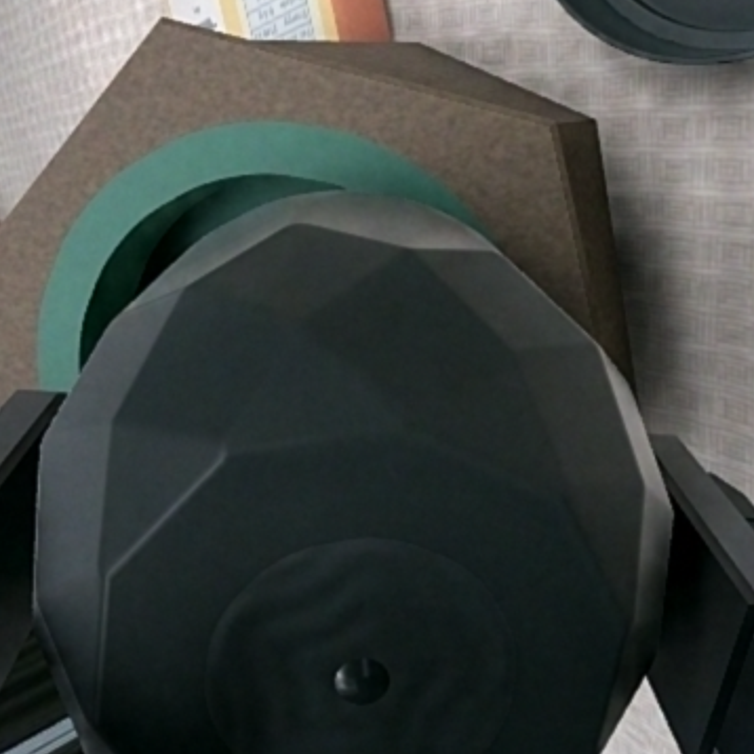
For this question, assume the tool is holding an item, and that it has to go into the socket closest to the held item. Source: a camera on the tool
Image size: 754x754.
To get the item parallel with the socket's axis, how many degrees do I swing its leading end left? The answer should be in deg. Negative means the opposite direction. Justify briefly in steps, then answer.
Leading end at [346, 416]
50 mm back along its center line: [356, 579]
If it were straight, that would be at [244, 580]
The difference has a component of 108.7 px right
At about 9.32 px/mm, that's 108.7 / 9.32 = 11.7 mm
Its rear end leans asin(11.7 / 50) = 14° that way, so its leading end points left
Final answer: -14
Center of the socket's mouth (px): [277, 393]
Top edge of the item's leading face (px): [343, 190]
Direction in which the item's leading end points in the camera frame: [-0.06, -0.25, 0.97]
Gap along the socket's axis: 11.0 mm
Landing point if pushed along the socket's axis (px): [358, 395]
